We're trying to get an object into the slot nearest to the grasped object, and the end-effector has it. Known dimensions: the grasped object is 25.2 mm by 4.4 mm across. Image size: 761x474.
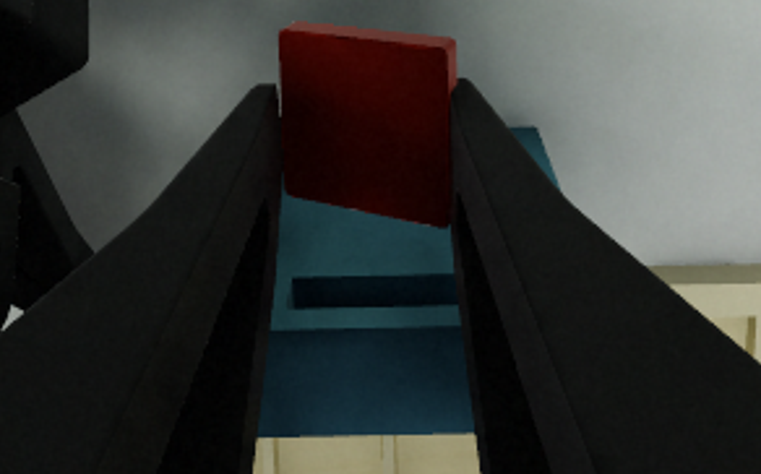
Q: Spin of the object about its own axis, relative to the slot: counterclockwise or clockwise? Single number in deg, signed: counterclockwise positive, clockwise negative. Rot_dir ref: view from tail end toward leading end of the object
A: -21
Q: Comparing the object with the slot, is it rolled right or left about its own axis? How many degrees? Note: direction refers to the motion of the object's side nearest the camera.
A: left, 21°
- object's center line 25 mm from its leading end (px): [364, 35]
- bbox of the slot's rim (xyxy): [285, 273, 464, 309]
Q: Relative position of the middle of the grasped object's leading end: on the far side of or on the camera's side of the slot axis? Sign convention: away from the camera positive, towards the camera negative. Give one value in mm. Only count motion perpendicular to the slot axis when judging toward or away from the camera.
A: -11
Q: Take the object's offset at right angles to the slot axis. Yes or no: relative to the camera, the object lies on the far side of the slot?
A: No
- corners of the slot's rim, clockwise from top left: [291, 277], [460, 273], [464, 305], [285, 309]
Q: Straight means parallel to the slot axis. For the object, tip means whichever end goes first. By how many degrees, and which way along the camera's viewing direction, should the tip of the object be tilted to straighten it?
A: 2° away from the camera
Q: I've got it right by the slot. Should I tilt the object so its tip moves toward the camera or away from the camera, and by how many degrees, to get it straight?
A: Tip away from the camera, 2°
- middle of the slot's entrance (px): [375, 291]
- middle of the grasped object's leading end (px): [368, 205]
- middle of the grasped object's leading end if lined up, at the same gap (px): [370, 163]
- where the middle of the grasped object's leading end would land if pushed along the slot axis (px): [374, 344]
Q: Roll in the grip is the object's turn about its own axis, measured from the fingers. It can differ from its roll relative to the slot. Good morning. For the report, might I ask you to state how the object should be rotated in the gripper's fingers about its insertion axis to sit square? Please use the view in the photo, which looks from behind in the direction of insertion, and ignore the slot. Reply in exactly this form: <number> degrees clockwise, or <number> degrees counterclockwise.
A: 23 degrees counterclockwise
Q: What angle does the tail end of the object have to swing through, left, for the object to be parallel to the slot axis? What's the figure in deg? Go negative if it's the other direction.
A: 1
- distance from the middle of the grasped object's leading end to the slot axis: 11 mm
